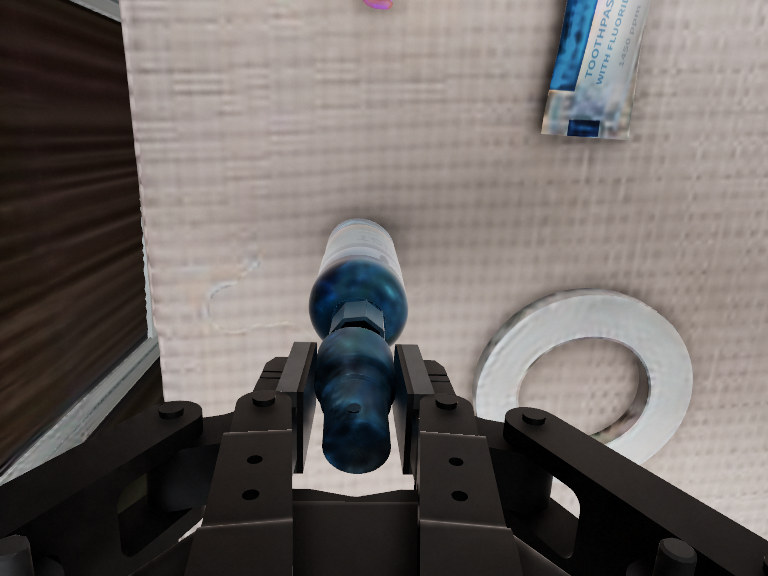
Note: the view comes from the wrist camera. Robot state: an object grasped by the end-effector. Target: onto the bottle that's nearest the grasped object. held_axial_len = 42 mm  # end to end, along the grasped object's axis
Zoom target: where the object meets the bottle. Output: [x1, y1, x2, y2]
[230, 260, 450, 480]
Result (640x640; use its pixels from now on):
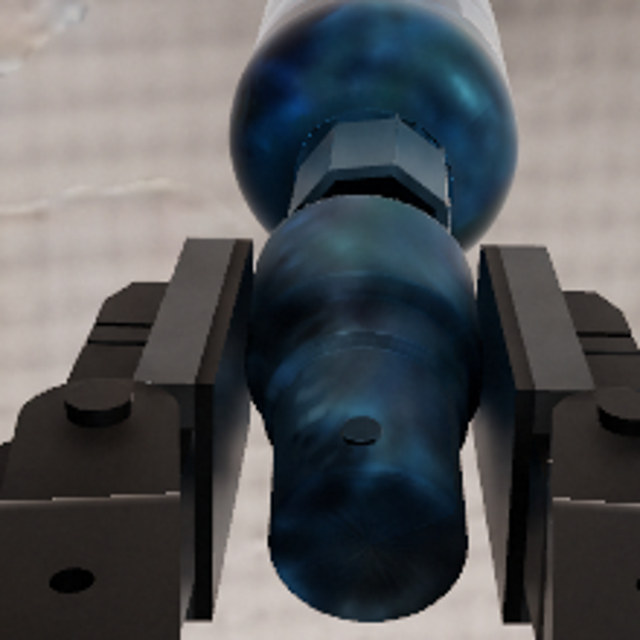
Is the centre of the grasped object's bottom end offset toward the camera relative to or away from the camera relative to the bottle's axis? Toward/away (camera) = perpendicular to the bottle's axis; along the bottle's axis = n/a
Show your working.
Leading end at (364, 286), bottle at (370, 243)
Gap along the axis ≈ 1.6 mm
Pushed straight on, it lands at (364, 280)
Its miss has a component of 37.9 px away from the camera
Scale that way ≈ 8.27 px/mm
Offset = 37.9 / 8.27 = 4.6 mm
So: Away
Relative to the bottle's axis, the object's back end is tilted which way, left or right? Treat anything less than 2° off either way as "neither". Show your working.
Leading end at (364, 286)
30 mm back along its center line: (358, 459)
If it were straight, that would be at (356, 423)
The difference has a component of 3.9 px right
At about 10.85 px/mm, that's 3.9 / 10.85 = 0.4 mm
Its back end leans asin(0.4 / 30) = 1° that way, so its leading end points left
So: neither
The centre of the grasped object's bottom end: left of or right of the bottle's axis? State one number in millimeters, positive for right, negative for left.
-0.4
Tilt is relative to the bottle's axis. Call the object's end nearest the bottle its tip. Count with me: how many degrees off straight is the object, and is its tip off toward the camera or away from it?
8 degrees, toward the camera.
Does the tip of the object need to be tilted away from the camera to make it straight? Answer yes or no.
yes
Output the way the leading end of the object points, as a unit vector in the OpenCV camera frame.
[-0.03, -0.41, 0.91]
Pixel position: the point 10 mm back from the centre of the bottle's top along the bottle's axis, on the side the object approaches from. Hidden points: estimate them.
(368, 280)
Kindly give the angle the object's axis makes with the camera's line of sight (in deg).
32°
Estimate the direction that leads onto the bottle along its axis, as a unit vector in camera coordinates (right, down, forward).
[-0.03, -0.29, 0.96]
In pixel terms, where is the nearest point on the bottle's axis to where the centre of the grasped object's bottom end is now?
(370, 248)
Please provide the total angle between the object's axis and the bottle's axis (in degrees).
8°
